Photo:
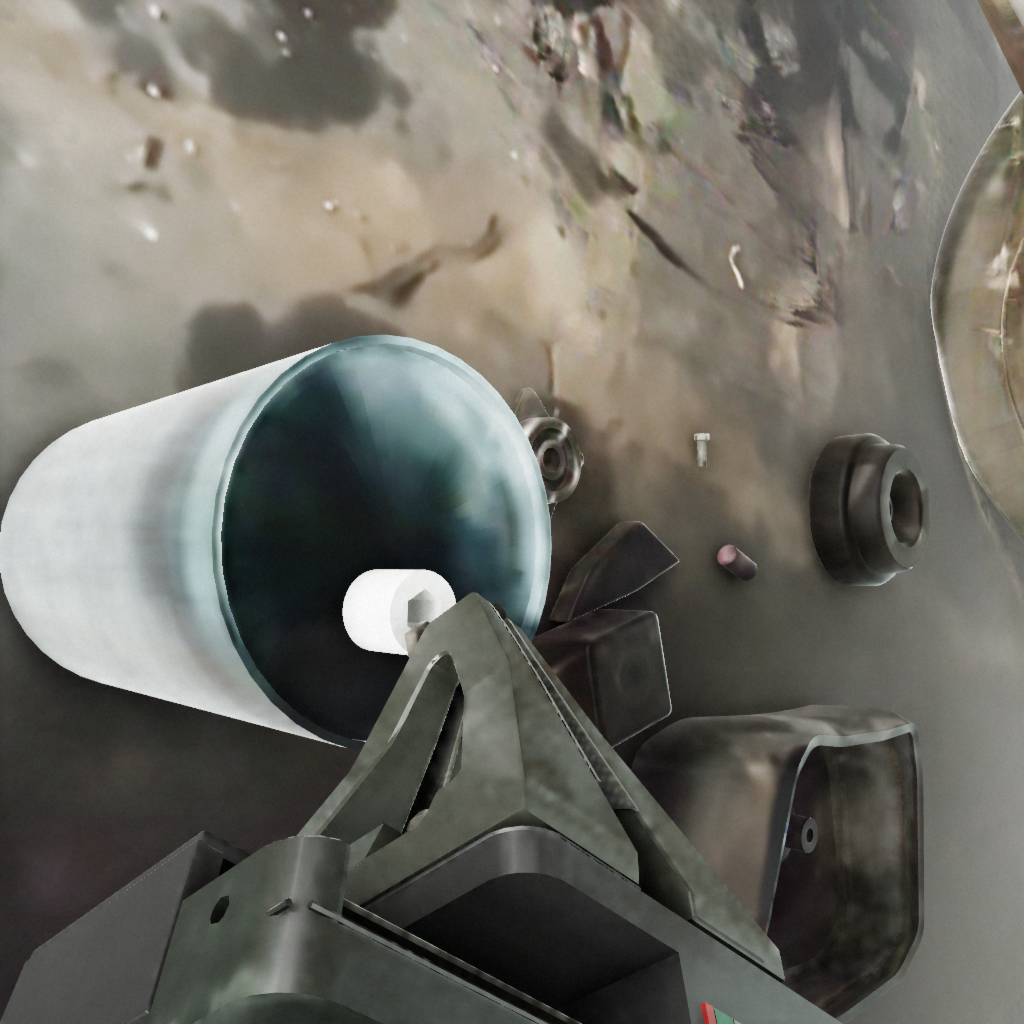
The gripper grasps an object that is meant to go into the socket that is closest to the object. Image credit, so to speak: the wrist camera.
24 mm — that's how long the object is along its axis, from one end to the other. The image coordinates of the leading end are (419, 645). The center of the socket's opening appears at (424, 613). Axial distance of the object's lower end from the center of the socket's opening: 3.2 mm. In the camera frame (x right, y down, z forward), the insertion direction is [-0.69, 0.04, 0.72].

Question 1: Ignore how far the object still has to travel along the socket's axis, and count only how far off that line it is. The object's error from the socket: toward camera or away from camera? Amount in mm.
Toward camera, 3.0 mm.

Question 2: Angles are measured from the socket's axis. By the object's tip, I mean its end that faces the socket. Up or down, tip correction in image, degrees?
Up 18°

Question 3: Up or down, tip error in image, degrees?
Down 18°
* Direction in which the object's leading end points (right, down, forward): [-0.69, 0.34, 0.64]
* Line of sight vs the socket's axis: 38°
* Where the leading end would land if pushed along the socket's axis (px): (410, 644)
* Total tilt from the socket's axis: 18°
